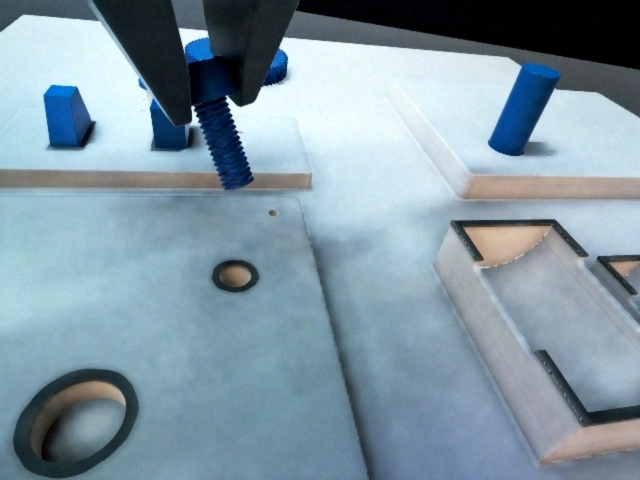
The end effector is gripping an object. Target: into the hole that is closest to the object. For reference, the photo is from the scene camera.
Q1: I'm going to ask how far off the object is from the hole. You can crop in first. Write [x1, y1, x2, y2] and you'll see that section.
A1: [30, 10, 370, 350]
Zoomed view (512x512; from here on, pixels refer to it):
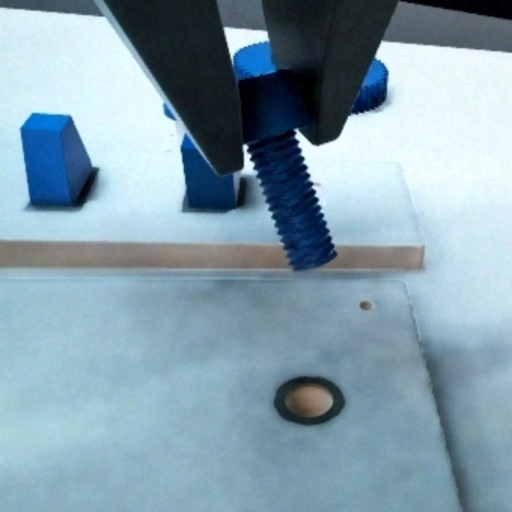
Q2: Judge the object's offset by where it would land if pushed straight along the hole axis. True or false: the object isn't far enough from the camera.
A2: False
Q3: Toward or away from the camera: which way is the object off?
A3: Away from the camera
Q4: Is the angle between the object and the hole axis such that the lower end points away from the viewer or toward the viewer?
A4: Toward
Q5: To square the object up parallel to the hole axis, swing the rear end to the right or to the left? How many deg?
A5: Right, 19 deg
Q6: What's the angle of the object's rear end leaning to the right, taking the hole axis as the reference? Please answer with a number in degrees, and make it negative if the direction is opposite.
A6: -19
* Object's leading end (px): (313, 261)
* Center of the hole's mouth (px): (309, 399)
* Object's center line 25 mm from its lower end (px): (256, 99)
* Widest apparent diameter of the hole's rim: 48 px
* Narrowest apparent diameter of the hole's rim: 34 px
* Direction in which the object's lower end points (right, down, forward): [0.25, 0.87, 0.42]
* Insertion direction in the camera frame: [-0.13, 0.75, 0.65]
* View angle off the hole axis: 44 deg
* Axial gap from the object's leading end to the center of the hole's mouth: 29.2 mm
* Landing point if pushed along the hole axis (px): (313, 389)
